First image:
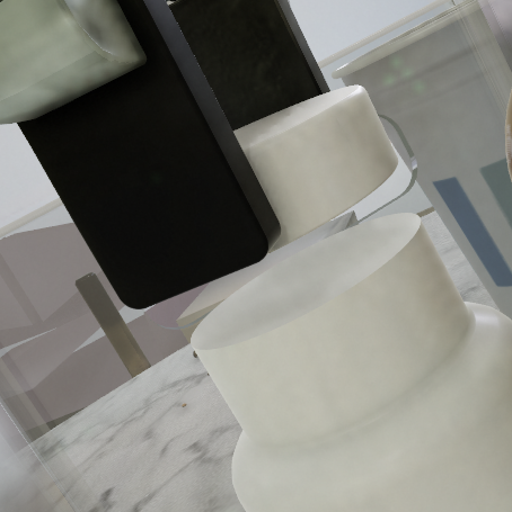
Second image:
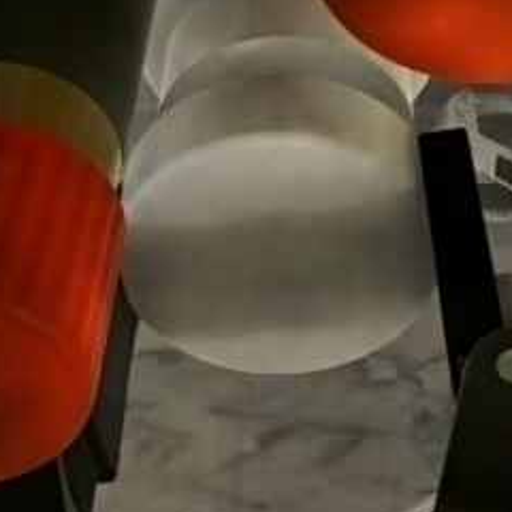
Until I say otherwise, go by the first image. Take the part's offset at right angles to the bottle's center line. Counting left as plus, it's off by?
2 mm
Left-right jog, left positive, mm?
-2 mm
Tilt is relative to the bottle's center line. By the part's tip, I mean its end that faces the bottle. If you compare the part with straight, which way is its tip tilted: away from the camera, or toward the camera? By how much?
Away from the camera, 2 degrees
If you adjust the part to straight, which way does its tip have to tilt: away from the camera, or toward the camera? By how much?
Toward the camera, 2 degrees
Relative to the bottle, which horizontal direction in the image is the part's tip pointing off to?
Left
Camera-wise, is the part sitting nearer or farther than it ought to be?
farther
